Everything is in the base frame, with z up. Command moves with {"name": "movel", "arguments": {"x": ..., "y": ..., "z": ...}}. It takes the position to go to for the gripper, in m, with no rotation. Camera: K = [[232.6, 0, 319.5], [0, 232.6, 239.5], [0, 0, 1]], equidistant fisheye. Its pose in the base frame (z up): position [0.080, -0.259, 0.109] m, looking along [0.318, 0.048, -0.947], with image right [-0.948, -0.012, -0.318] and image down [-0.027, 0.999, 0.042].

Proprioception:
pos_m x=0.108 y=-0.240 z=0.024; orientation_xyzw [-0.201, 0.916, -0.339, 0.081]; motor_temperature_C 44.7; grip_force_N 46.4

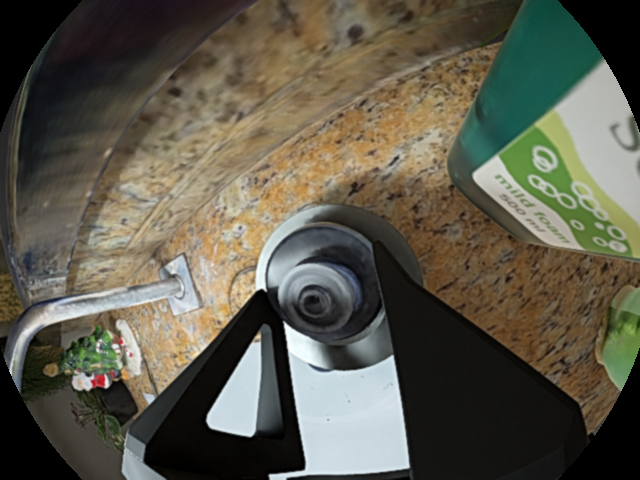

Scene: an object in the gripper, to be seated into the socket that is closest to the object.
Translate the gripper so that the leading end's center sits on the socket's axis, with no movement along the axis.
{"name": "movel", "arguments": {"x": 0.108, "y": -0.233, "z": 0.024}}
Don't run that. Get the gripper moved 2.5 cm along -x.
{"name": "movel", "arguments": {"x": 0.083, "y": -0.240, "z": 0.024}}
